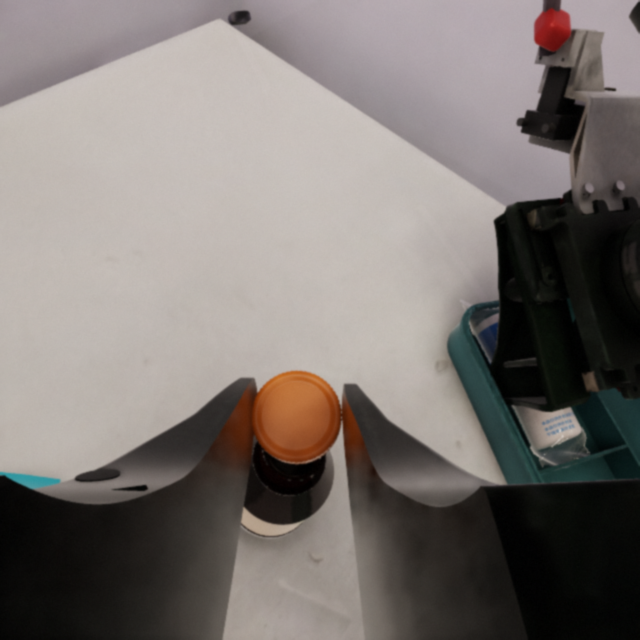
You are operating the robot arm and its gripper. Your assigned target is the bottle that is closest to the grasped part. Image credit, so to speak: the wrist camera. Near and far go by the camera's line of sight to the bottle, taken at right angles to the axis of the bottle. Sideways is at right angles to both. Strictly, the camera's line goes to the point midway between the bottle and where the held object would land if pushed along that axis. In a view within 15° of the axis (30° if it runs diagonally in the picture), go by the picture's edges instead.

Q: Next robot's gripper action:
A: Swing the grasped part's top 4° to the right and 17° further from the camera, pivoting on its bottom. Shift the grasped part 3 mm to the right and 3 mm nearer to the camera. Then guide it straight on.

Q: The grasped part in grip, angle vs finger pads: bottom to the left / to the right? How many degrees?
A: 0°

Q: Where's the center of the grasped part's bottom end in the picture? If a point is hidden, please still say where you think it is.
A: x=298, y=419

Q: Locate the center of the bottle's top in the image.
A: x=295, y=446

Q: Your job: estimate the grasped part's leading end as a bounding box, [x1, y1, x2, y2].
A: [255, 377, 340, 464]

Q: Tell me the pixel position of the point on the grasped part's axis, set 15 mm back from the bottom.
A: x=296, y=415

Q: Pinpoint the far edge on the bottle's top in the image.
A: x=308, y=419

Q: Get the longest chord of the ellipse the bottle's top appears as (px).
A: 65 px

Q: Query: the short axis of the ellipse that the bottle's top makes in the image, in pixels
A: 63 px

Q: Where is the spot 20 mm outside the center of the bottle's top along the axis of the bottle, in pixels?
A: x=303, y=430

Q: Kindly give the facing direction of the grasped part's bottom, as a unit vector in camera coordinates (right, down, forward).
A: [-0.01, 0.30, 0.96]

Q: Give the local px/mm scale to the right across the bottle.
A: 2.7

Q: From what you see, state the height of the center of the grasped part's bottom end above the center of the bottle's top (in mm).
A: 19 mm

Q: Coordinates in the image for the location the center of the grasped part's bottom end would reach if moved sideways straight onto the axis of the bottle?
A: x=303, y=431

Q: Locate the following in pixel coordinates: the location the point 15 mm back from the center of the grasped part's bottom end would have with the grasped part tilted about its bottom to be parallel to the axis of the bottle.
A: x=305, y=404
